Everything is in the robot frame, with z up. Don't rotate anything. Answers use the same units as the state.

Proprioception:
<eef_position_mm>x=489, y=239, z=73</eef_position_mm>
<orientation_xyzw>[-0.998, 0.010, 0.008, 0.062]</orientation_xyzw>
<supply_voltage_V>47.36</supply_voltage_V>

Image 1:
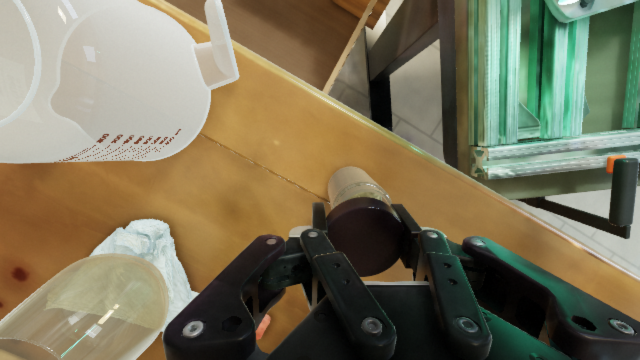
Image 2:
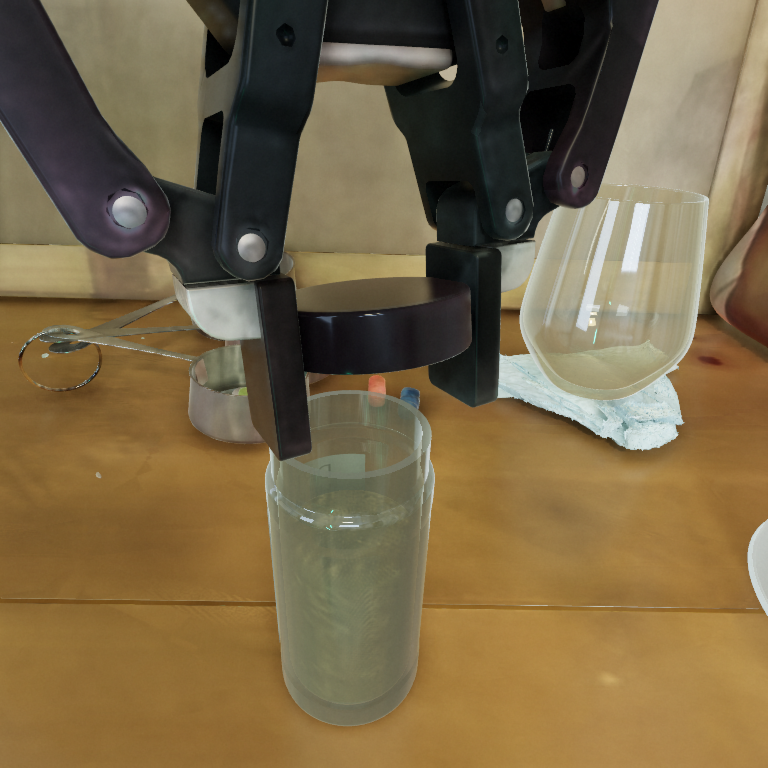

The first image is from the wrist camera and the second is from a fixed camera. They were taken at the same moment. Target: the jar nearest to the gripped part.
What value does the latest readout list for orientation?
[-0.998, 0.010, 0.008, 0.062]
